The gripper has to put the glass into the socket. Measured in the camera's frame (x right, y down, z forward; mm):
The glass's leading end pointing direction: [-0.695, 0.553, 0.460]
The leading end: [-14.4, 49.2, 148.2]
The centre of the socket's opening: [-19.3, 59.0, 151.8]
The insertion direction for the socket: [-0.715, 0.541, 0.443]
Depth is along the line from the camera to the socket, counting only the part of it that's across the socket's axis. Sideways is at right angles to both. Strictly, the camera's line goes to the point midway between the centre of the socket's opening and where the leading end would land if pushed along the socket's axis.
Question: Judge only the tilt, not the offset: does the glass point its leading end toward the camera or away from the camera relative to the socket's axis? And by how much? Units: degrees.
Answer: 1 degree away
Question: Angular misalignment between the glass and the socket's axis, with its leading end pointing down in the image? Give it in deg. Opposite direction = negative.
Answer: 1
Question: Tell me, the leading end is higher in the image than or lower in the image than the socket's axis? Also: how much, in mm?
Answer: 5 mm higher
